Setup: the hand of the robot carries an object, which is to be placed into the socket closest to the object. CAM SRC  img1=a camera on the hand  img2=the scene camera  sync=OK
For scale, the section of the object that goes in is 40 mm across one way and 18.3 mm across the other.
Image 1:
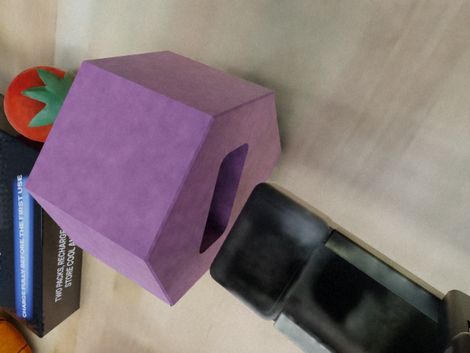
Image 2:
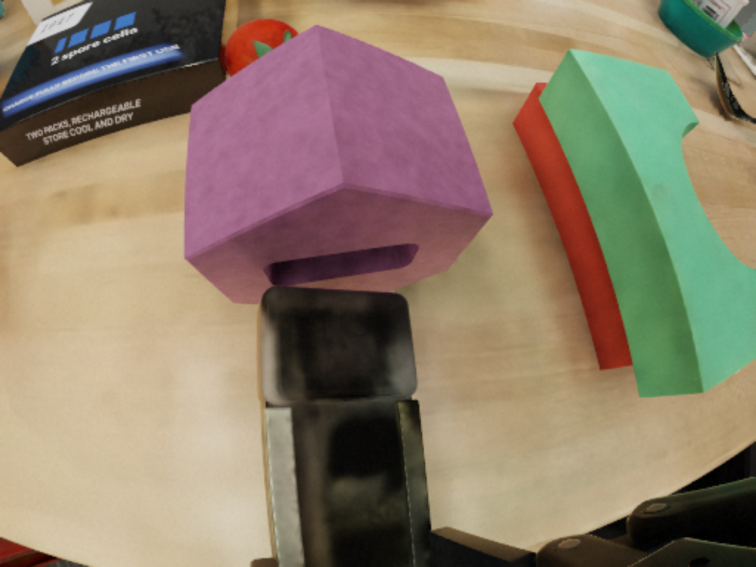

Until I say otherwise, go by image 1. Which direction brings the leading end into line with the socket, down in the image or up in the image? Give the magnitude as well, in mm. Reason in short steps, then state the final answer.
Leading end at (238,223), socket at (223,199)
Gap along the axis ≈ 9.4 mm
Pushed straight in, it lands at (216,212)
Its miss has a component of 14.9 px down in the image
Scale that way ≈ 2.69 px/mm
Offset = 14.9 / 2.69 = 5.5 mm
Final answer: up, 5.5 mm
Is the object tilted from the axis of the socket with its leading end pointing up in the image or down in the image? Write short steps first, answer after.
Leading end at (238,223)
50 mm back along its center line: (360,312)
If it were straight, that would be at (371,293)
The difference has a component of 22.0 px down in the image
At about 3.15 px/mm, that's 22.0 / 3.15 = 7.0 mm
Its back end leans asin(7.0 / 50) = 8° that way, so its leading end points up in the image
Final answer: up
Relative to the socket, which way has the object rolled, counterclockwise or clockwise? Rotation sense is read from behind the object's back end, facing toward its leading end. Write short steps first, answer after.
Across its leading end, its midline runs from (214,265) to (263,180)
Matched to the socket, that would run from (223,259) to (255,183)
So it's rolled about 19° clockwise
Final answer: clockwise
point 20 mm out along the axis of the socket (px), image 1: (271,223)
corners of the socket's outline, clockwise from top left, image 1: (221,157), (251,139), (225,231), (197,258)
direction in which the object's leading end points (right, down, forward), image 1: [-0.78, -0.52, 0.35]
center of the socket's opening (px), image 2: (342,266)
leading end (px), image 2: (333,296)
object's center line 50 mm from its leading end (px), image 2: (346,485)
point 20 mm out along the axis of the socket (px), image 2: (353,334)
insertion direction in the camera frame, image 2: [-0.18, -0.95, 0.26]
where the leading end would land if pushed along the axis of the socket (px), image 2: (327,263)
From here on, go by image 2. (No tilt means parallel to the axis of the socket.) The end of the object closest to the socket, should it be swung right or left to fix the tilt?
It should be swung left.
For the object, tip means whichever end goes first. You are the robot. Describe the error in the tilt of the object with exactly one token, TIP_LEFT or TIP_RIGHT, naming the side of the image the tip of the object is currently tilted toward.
TIP_RIGHT
